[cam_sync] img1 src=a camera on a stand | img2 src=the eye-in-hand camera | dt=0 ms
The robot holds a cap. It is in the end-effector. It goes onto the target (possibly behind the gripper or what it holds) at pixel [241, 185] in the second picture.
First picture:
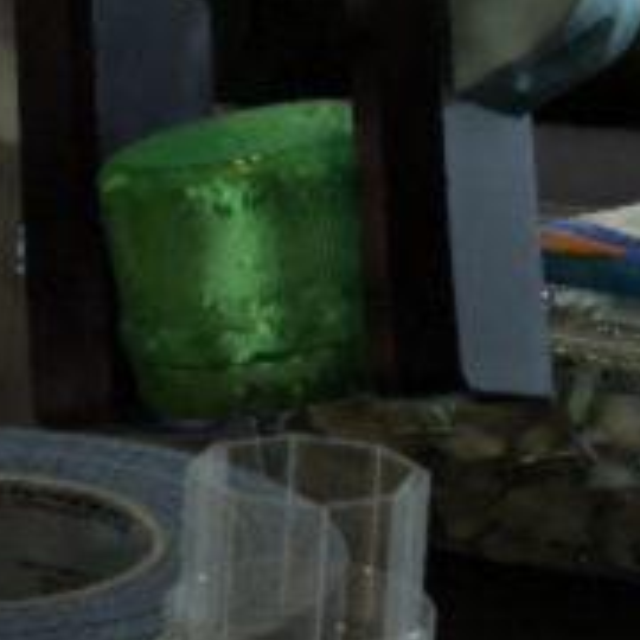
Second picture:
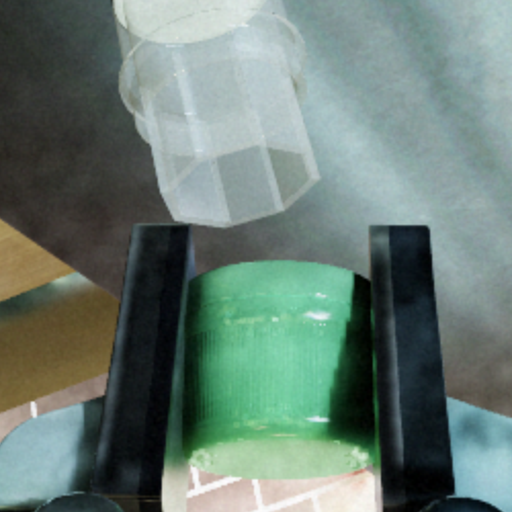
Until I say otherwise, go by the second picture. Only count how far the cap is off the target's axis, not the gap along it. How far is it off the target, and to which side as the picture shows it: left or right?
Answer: 1.2 mm to the right
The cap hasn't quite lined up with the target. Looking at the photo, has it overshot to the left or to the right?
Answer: It has overshot to the right.
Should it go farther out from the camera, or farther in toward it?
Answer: Farther in toward the camera, 9.2 mm.
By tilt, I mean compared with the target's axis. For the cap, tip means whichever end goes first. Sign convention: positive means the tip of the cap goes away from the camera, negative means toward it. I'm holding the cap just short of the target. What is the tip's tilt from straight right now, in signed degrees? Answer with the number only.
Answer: -4
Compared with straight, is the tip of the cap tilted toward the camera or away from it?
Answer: The tip is tilted 4° toward the camera.
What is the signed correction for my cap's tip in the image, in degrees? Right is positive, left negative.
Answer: -13°
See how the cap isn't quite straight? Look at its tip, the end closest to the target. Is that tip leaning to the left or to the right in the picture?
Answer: Right
